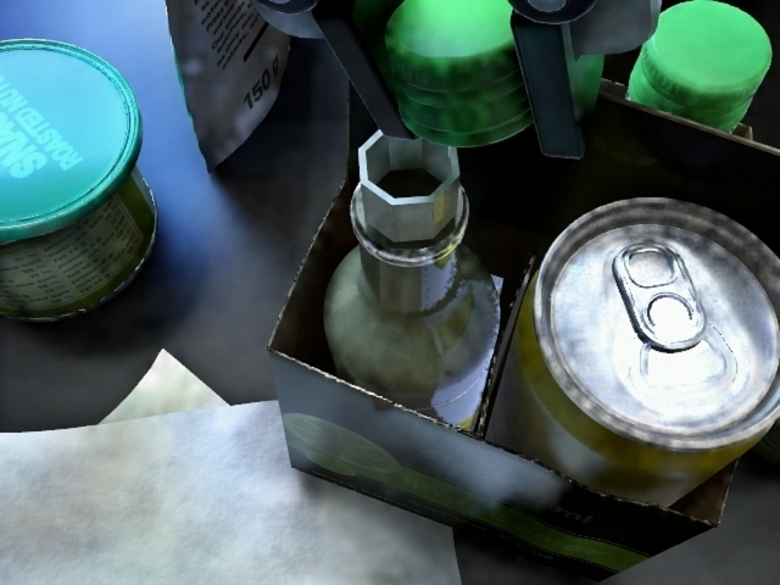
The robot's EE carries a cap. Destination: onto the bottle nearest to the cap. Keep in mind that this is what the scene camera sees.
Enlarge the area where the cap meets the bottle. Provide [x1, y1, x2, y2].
[320, 0, 720, 400]
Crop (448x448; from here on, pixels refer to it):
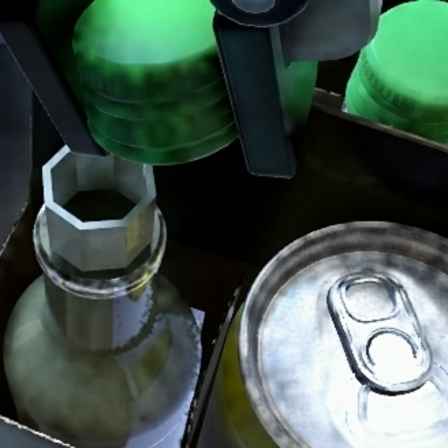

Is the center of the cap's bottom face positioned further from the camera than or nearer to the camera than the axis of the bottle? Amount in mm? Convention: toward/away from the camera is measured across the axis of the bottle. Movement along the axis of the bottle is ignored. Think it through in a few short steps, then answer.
Lower end at (173, 116), bottle at (99, 180)
Gap along the axis ≈ 19.0 mm
Pushed straight on, it lands at (166, 189)
Its miss has a component of 6.8 px nearer to the camera
Scale that way ≈ 4.76 px/mm
Offset = 6.8 / 4.76 = 1.4 mm
Final answer: nearer, 1.4 mm

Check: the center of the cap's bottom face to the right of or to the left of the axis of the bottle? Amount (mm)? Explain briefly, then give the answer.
Lower end at (173, 116), bottle at (99, 180)
Gap along the axis ≈ 19.0 mm
Pushed straight on, it lands at (166, 189)
Its miss has a component of 67.3 px to the right
Scale that way ≈ 5.79 px/mm
Offset = 67.3 / 5.79 = 11.6 mm
Final answer: right, 11.6 mm

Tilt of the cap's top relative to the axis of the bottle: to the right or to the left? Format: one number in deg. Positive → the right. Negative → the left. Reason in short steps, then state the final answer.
Lower end at (173, 116)
10 mm back along its center line: (165, 60)
If it were straight, that would be at (178, 70)
The difference has a component of 12.7 px to the left
At about 6.99 px/mm, that's 12.7 / 6.99 = 1.8 mm
Its top leans asin(1.8 / 10) = 10° that way, so its lower end points to the right
Final answer: -10

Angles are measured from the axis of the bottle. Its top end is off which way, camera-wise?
Away from the camera.

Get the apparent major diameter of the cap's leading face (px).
168 px

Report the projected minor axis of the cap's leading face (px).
101 px

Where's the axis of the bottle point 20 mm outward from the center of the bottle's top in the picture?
(97, 102)
